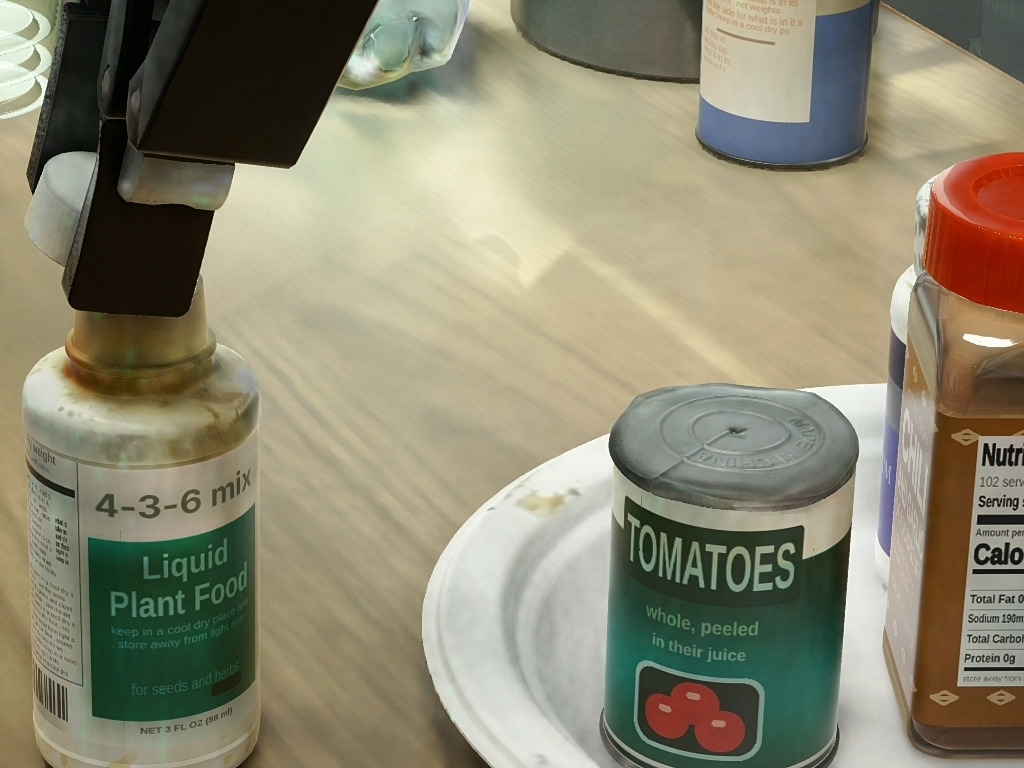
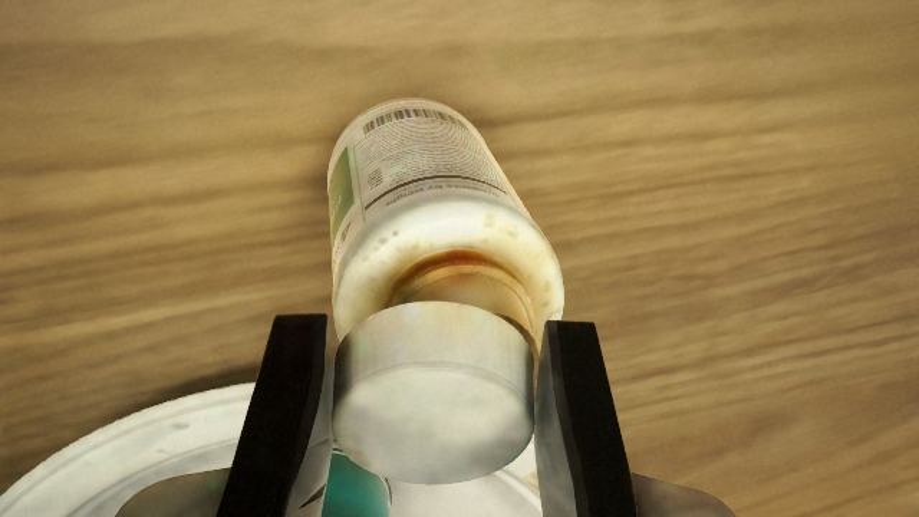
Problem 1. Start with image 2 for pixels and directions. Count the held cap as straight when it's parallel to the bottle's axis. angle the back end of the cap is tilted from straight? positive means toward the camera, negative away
-15°
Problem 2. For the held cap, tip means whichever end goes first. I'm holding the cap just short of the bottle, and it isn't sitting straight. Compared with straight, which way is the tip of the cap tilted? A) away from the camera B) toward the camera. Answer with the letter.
B
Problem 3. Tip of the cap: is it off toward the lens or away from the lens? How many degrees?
Toward the lens, 15°
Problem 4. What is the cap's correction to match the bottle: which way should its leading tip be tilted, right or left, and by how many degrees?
Left, 11 degrees
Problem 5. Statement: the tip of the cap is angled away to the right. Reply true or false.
true
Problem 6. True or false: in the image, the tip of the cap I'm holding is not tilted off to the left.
True
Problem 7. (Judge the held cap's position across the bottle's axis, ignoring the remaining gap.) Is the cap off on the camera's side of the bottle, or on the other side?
the camera's side
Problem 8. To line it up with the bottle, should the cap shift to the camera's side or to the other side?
the other side
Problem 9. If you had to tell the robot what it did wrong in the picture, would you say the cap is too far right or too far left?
I'd say it's too far left.
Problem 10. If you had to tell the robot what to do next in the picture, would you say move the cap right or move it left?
I'd say move it right.
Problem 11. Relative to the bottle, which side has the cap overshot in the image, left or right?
Left
